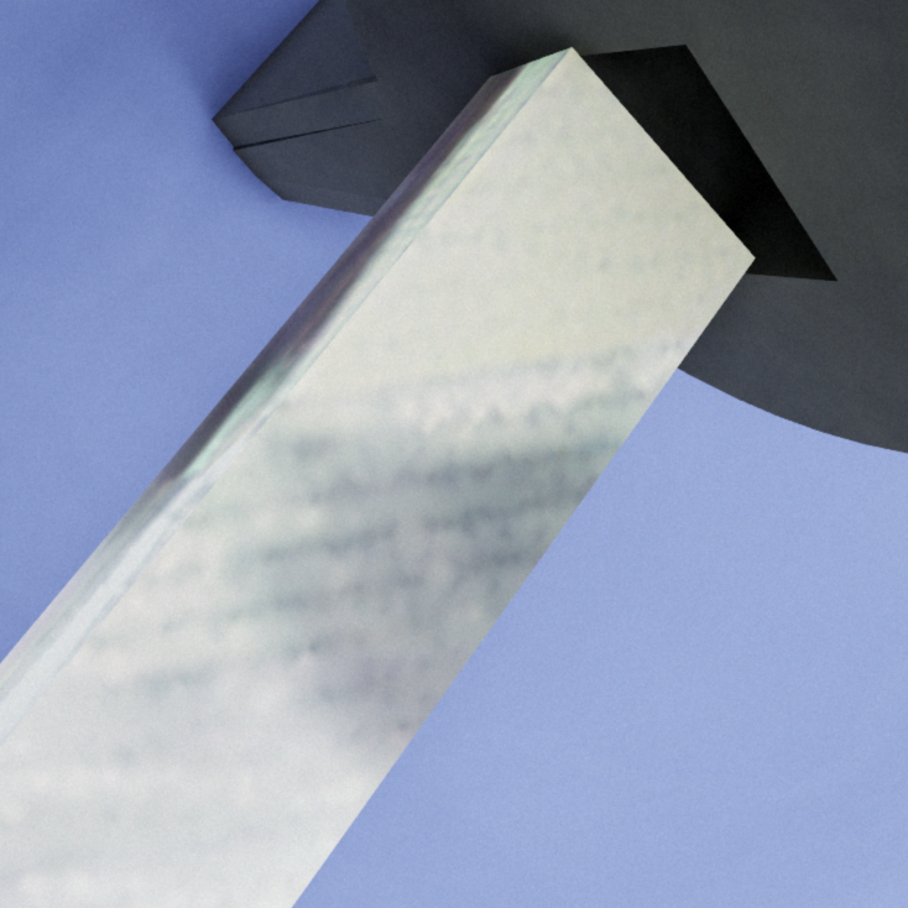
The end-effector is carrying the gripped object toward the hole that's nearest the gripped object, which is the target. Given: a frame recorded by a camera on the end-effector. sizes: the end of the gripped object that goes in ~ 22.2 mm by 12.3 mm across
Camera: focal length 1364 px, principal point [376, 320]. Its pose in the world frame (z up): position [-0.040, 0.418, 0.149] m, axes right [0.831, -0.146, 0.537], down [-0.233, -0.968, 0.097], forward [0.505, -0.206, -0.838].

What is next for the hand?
Turn the gripped object 10 degrees clockwise, as seen from its back end. Move the gripped object 0.47 cm to the right and 0.55 cm nearer to the camera. Then slide it straight in.

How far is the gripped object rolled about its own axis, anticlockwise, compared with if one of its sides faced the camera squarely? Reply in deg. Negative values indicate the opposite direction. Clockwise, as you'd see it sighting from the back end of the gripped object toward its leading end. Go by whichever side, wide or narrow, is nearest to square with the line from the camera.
-23

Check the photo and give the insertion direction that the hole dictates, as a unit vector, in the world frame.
[0.82, 0.57, 0.00]

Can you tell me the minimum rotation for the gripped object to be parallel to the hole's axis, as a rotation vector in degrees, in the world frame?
[-1, 1, 0]
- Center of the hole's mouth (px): [696, 169]
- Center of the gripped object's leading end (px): [620, 165]
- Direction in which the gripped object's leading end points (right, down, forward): [0.61, -0.74, 0.28]
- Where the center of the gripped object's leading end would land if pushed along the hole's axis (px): [623, 161]
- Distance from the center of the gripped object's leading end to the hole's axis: 0.72 cm
